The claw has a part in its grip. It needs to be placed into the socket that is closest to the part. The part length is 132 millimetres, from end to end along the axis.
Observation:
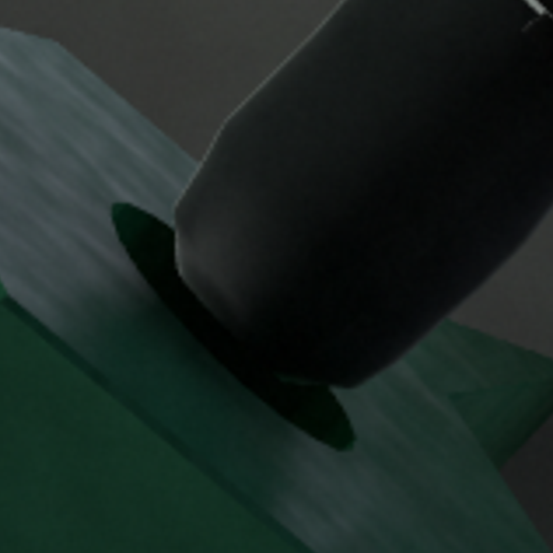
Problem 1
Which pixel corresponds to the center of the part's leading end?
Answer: (229, 325)

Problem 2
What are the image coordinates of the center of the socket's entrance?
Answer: (232, 324)

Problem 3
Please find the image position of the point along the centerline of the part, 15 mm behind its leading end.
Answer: (378, 176)

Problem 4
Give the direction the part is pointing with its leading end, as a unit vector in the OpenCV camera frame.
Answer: [-0.70, 0.71, 0.08]

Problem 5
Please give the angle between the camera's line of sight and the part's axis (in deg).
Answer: 83

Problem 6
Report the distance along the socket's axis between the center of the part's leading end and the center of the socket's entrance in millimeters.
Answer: 1.3 mm

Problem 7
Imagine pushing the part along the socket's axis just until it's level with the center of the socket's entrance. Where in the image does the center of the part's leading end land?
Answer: (217, 338)

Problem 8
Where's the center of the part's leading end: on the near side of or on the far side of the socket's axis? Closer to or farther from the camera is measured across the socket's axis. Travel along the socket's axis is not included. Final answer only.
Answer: near side

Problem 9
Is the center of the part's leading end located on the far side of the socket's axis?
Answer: no

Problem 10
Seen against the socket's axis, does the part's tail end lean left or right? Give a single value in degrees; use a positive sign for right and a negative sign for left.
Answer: 2

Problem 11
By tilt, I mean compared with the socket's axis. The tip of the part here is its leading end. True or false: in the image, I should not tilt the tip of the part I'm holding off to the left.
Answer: True

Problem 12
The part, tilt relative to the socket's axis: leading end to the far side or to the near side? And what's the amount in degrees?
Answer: 7° to the near side
